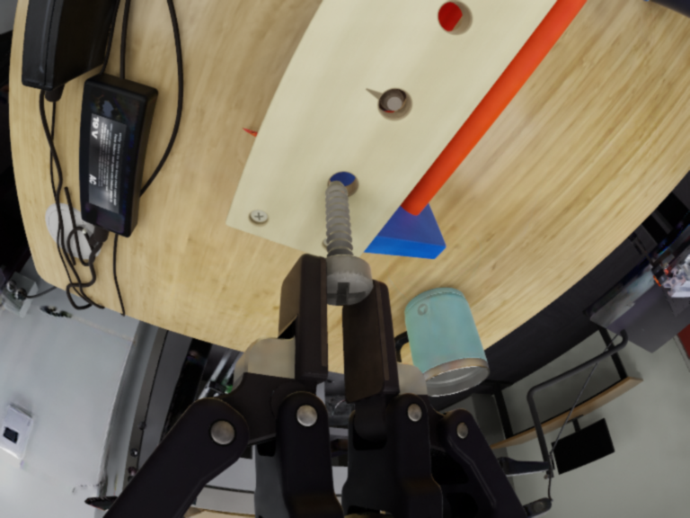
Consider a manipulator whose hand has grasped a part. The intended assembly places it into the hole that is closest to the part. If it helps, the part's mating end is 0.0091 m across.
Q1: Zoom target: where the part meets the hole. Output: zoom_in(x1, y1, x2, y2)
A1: zoom_in(270, 140, 390, 260)
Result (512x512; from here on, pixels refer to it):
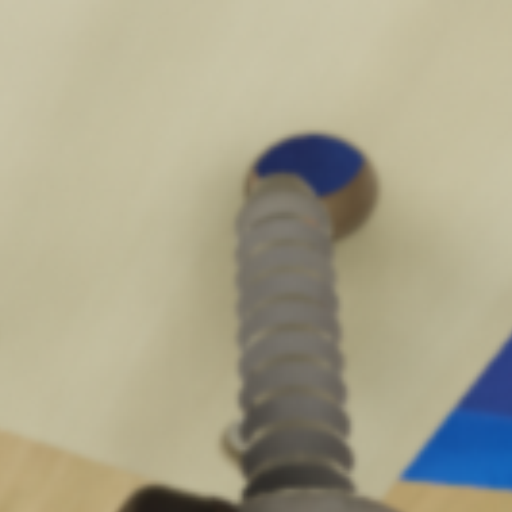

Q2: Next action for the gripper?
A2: Swing the part's rear end 10° towards the camera, pivoting on its leading end. Shift the part 3.0 mm right and 1.6 mm away from the camera. Then push it straight in.

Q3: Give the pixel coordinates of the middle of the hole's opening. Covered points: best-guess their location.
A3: x=311, y=191

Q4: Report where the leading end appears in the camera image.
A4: x=280, y=194

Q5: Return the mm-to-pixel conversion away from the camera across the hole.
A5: 8.6

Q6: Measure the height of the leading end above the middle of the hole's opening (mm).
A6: 2.8 mm

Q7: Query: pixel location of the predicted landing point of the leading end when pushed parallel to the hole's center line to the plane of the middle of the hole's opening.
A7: x=279, y=179

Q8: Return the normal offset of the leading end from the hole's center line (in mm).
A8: 3.4 mm
